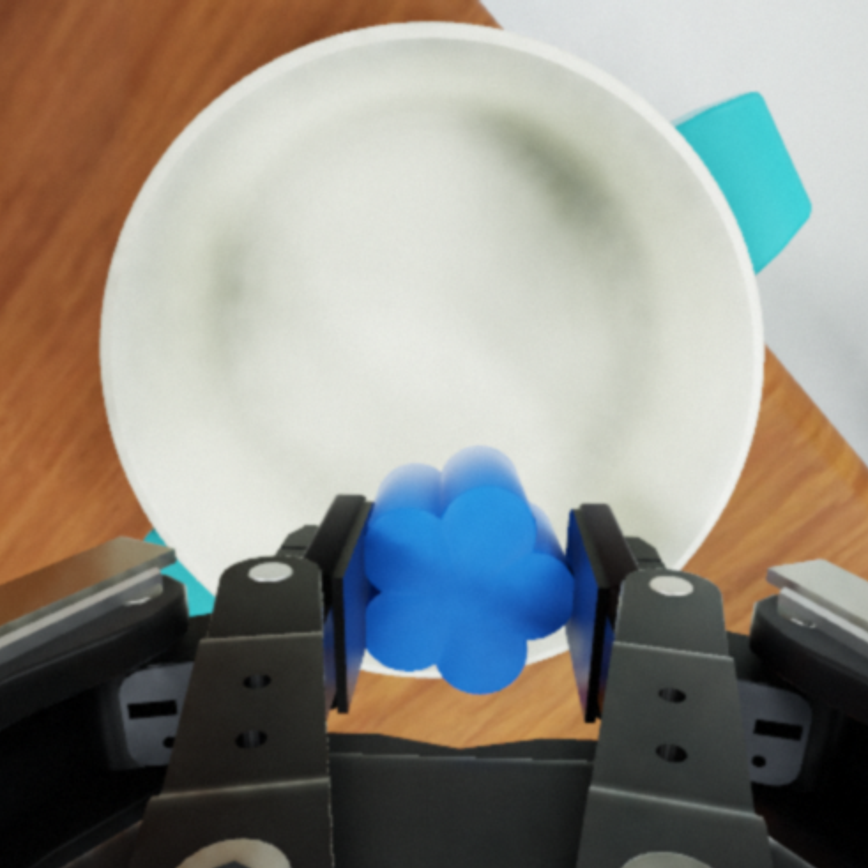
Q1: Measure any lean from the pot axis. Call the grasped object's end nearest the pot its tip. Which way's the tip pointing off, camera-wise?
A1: Away from the camera.

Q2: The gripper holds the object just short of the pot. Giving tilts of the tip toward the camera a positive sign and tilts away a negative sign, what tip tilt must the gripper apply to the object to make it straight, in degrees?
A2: +9.3°

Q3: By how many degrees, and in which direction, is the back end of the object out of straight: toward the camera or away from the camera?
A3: 9.3°, toward the camera

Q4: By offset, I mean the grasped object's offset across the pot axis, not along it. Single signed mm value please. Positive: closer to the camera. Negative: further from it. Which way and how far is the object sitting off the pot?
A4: -23.9

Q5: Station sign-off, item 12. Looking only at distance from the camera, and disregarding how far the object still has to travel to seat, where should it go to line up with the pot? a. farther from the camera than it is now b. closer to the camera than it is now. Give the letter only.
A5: b

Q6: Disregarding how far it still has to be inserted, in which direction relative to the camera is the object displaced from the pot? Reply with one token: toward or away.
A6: away

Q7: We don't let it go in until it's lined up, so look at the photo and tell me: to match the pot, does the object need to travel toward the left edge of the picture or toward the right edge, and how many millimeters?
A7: Toward the left edge, 1.3 mm

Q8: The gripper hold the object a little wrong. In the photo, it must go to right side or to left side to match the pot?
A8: Left side

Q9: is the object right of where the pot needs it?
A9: yes
